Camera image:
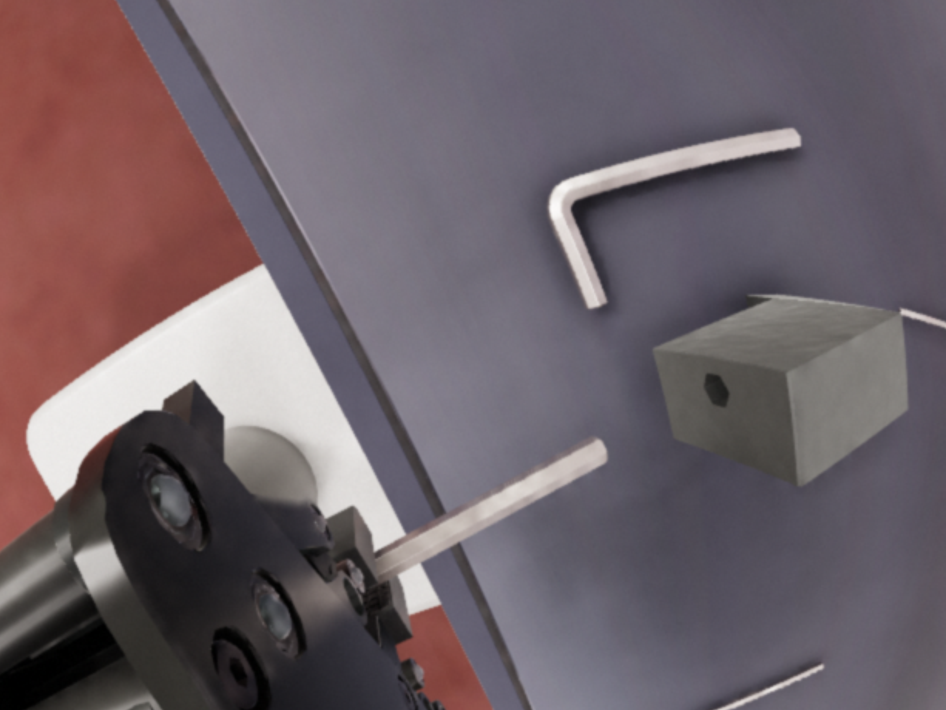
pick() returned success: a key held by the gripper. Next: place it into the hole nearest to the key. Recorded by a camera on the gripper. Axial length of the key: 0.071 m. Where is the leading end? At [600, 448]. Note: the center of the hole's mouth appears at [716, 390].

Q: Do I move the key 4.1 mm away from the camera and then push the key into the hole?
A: Not yet. That move goes the wrong way. Swing the key's tail end 5° towards the camera, pivoting on its leading end. Shift the key 4.1 mm towards the camera. Then guide it straight in.
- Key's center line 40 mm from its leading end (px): [402, 554]
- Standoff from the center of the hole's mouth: 26.7 mm
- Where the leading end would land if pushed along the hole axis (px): [705, 395]
